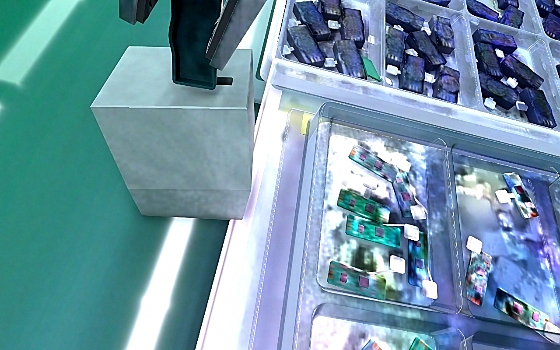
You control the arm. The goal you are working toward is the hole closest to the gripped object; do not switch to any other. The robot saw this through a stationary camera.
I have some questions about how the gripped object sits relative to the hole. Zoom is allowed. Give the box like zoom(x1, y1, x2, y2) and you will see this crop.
zoom(70, 0, 250, 180)
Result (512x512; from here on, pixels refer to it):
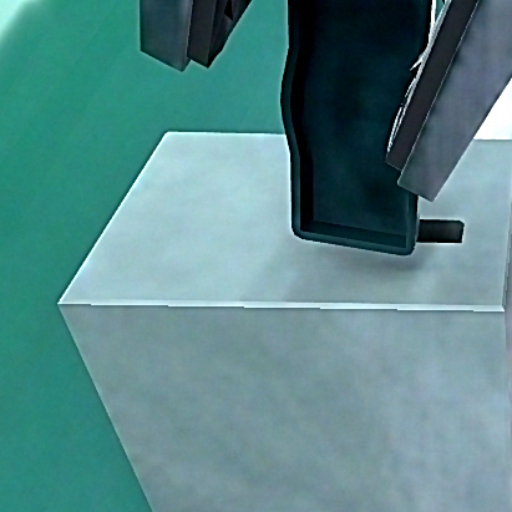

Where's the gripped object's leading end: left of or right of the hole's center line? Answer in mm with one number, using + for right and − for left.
-5

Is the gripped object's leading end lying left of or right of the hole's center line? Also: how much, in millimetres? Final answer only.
left, 5 mm

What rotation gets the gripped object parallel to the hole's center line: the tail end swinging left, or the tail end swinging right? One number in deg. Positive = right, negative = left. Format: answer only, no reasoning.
-10.4

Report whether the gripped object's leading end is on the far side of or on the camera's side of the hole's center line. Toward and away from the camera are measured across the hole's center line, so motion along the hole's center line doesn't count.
camera's side

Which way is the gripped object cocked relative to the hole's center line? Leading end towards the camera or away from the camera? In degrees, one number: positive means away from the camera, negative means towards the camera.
-4.4

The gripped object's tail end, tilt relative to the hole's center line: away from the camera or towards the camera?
away

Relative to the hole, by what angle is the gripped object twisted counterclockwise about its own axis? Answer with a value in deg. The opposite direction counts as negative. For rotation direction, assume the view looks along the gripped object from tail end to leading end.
-0.6
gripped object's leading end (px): (356, 239)
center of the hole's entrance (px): (395, 230)
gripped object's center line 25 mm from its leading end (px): (362, 31)
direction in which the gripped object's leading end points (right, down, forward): [-0.19, 0.75, 0.63]
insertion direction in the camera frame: [-0.03, 0.69, 0.73]
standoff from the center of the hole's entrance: 4 mm
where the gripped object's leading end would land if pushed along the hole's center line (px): (360, 265)
